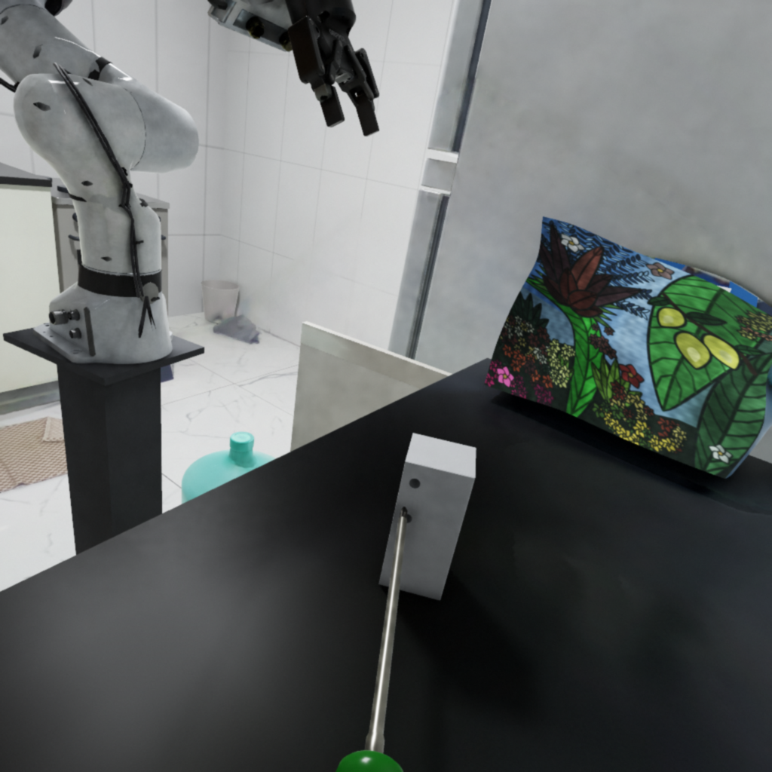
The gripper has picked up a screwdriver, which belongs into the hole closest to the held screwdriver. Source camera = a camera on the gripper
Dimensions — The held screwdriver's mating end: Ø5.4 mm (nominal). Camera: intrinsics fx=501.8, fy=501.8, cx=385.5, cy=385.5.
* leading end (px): (404, 507)
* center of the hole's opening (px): (406, 518)
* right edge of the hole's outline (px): (412, 519)
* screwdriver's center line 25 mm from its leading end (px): (400, 533)
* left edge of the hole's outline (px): (401, 517)
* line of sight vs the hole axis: 37.5°
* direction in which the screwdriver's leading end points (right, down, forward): [0.11, -0.38, 0.92]
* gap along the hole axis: 1.0 mm
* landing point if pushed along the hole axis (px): (404, 506)
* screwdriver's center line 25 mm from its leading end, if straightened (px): (398, 533)
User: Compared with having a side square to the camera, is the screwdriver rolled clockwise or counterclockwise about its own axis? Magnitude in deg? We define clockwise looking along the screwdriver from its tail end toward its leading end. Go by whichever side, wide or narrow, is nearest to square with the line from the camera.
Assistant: Unclear from this view: somewhere between 32.0° clockwise and 2.0° counterclockwise. I'd look again from closer, or from another side.
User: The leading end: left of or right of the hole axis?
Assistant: left
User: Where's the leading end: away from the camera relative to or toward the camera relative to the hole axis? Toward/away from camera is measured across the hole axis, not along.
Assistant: toward
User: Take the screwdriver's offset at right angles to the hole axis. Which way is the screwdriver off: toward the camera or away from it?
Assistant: Toward the camera, 8.5 mm.
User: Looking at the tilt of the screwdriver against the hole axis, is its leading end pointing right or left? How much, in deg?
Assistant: 3.7° left
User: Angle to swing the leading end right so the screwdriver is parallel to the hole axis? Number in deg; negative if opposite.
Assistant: +3.7
